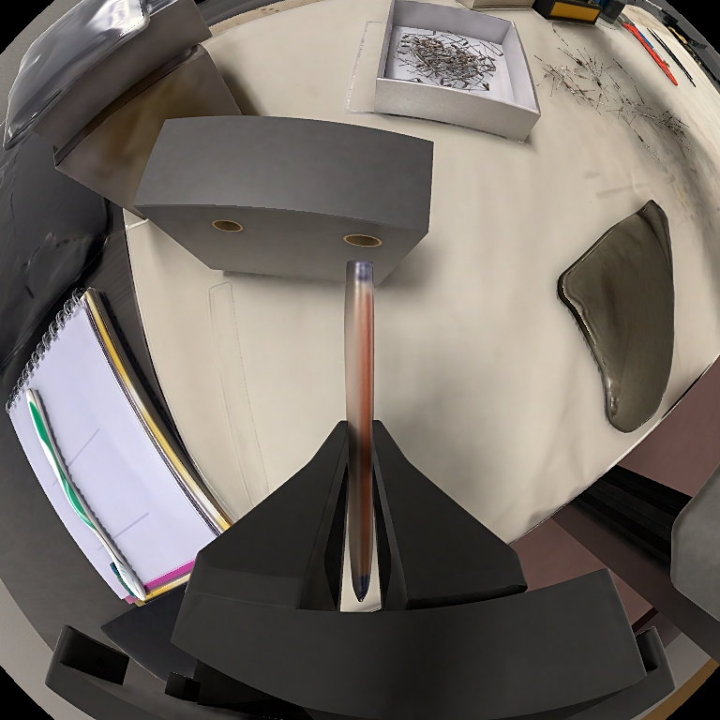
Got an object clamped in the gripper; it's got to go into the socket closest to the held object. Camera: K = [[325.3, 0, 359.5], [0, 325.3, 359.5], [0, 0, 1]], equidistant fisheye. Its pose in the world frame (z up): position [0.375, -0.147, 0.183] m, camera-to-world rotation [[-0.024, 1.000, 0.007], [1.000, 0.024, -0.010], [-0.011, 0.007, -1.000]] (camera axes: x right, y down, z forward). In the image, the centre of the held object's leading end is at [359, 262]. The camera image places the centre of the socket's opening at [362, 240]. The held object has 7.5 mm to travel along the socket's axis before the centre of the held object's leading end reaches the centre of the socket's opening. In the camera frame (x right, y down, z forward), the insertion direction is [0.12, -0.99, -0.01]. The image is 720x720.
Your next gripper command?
Swing the object's tail end 7.3° left and 4.8° towards the camera, pivoting on its leading end. Shift the object 0.0015 m towards the camera. Then push it straight in.
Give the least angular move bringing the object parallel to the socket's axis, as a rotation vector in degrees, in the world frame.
[0, -5, -7]
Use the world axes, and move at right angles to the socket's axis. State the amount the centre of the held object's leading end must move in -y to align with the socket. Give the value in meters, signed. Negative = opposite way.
-0.0001
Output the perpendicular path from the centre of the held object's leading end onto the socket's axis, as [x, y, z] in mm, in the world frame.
[0.0, 0.1, 1.5]
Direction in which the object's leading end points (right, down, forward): [0.00, -1.00, -0.09]
